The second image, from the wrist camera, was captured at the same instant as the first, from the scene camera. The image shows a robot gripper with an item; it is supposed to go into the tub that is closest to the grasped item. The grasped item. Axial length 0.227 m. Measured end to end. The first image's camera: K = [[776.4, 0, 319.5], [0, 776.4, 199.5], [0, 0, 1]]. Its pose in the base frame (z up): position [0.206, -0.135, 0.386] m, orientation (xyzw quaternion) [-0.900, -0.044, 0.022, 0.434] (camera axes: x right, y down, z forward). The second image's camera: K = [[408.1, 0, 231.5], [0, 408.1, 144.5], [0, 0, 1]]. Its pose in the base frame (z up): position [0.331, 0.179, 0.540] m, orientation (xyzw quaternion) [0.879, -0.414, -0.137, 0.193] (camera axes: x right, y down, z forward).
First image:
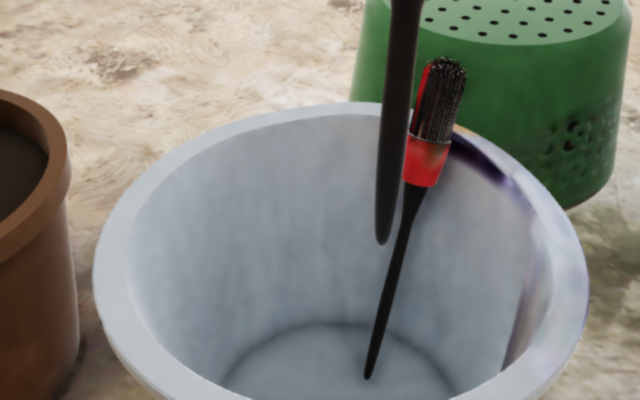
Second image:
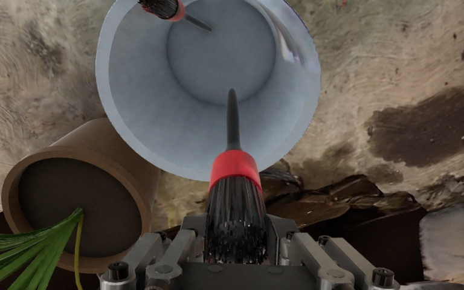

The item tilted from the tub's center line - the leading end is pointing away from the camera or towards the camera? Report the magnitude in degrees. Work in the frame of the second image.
0°

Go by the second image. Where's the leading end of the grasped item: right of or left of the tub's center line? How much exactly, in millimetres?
right, 25.5 mm

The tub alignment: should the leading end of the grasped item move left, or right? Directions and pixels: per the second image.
left

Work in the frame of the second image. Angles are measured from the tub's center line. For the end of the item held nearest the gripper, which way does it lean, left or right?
right

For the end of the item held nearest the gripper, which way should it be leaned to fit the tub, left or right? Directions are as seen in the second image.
left

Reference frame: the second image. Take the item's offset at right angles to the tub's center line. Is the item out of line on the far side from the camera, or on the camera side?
On the camera side, 10.2 mm.

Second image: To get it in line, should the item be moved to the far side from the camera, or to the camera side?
To the far side from the camera, 10.2 mm.
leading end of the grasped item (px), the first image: (381, 241)
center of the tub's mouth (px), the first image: (342, 238)
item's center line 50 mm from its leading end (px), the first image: (391, 155)
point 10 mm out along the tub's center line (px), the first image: (343, 222)
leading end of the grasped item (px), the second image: (231, 90)
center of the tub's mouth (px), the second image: (206, 85)
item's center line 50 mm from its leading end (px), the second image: (232, 111)
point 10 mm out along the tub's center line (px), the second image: (205, 88)
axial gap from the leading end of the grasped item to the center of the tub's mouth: 17.5 mm
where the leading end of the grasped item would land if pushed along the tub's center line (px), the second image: (233, 84)
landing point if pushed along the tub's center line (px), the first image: (379, 271)

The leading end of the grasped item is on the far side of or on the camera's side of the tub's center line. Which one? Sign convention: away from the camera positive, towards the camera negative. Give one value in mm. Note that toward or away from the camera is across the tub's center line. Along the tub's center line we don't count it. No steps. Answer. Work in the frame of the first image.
-21.0

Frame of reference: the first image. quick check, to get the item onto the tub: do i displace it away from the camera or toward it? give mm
away from the camera, 21.0 mm
